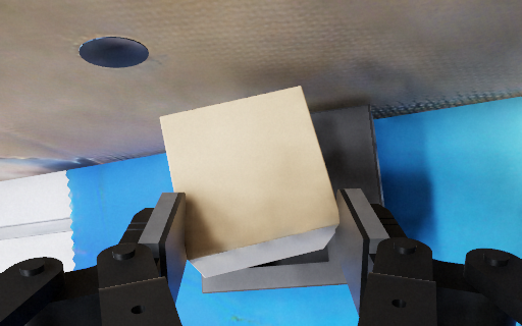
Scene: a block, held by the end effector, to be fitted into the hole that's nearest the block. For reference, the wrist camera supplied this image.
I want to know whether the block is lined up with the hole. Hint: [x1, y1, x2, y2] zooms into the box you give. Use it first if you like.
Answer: [110, 36, 400, 326]
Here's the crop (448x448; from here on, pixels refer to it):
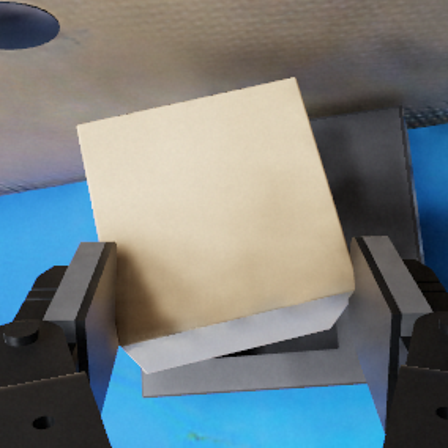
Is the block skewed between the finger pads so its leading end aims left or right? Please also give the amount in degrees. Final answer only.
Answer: right, 1°
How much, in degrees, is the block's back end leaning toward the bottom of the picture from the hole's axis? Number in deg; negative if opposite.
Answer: -13
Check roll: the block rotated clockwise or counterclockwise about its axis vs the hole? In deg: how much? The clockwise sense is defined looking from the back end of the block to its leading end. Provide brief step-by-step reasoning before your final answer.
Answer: Across its leading end, its midline runs from [127, 282] to [306, 240]
Matched to the hole, that would run from [125, 266] to [309, 256]
So it's rolled about 10° counterclockwise
=> counterclockwise, 10°
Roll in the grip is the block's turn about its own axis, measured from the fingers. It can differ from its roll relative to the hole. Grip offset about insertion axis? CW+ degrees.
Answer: -13°
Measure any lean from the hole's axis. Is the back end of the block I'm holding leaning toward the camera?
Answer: Yes.
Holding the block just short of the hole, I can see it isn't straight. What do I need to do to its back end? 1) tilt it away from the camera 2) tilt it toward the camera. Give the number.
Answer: 1
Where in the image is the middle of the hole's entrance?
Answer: [249, 272]
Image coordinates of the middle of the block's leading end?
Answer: [217, 261]
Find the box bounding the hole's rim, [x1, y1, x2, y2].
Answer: [168, 183, 338, 361]
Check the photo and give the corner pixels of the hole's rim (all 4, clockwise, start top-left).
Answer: [168, 203], [322, 183], [338, 348], [178, 361]
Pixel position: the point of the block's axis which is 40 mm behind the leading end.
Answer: [214, 216]
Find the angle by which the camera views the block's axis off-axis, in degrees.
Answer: 14°
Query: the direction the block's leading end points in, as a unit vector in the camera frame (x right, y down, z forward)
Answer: [0.00, 0.33, 0.95]
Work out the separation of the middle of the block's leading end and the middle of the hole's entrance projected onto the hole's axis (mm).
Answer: 34.6 mm
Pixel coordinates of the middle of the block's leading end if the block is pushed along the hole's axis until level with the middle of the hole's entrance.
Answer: [250, 272]
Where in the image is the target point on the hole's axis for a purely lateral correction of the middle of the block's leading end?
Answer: [216, 261]
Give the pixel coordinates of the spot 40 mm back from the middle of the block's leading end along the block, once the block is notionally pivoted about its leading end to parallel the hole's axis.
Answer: [163, 243]
